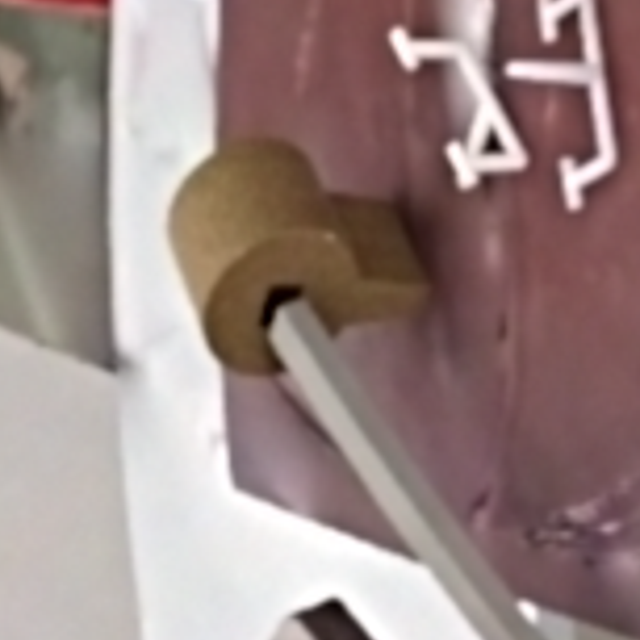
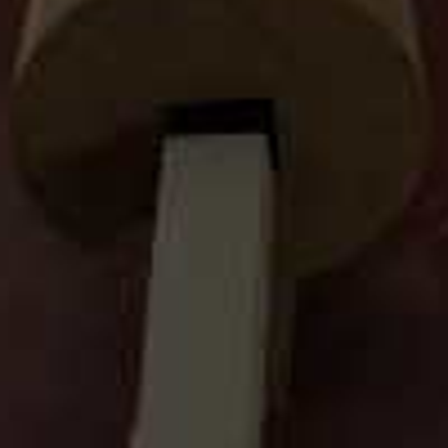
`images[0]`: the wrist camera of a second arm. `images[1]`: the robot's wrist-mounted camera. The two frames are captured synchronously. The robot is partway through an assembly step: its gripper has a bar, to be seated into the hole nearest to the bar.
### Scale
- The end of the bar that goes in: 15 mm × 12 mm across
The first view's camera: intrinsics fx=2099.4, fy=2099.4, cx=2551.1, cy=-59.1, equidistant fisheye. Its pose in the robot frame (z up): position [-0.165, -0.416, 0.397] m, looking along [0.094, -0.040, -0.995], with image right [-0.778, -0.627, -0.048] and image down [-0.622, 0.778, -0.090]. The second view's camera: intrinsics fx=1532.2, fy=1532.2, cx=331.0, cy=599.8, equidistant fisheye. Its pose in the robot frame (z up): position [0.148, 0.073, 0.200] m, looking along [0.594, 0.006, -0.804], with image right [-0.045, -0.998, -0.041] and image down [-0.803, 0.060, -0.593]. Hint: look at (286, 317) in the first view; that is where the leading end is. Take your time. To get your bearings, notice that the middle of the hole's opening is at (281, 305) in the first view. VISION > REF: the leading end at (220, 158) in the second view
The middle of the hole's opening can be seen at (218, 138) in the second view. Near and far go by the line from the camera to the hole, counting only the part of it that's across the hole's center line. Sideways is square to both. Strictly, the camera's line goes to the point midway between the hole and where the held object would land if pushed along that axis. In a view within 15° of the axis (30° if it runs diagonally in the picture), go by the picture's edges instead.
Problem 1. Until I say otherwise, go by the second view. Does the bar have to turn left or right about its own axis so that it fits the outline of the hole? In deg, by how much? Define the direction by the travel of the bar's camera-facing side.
right, 2°
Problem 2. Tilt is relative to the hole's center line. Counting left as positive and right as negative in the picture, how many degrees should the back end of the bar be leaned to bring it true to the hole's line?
-3°
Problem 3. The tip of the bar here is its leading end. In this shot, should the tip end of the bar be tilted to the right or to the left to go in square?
It should be tilted to the left.
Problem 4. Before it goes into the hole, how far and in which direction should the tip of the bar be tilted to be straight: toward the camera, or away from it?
14° away from the camera
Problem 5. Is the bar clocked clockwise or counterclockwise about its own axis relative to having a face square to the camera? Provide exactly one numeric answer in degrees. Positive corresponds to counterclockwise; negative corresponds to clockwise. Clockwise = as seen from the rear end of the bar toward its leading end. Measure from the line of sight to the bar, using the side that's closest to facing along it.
10
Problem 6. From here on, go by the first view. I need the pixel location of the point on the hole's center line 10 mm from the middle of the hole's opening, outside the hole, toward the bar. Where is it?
(291, 328)
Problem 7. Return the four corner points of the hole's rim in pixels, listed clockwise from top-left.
(269, 285), (304, 285), (293, 325), (258, 326)
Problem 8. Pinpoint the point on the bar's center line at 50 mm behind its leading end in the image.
(365, 438)
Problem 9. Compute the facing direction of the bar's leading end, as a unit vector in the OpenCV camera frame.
[-0.72, -0.68, -0.15]
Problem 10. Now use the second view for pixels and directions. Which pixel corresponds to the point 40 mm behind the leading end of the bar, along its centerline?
(203, 391)
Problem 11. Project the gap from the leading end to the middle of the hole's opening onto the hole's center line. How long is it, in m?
0.0053 m
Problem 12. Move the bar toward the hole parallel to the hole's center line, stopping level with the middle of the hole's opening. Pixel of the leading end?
(220, 137)
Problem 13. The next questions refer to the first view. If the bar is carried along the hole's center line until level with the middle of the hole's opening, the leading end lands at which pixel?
(281, 305)
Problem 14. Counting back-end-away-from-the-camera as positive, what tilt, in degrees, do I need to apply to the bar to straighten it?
-12 degrees
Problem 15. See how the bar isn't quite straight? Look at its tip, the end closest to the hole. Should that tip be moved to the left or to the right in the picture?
Right
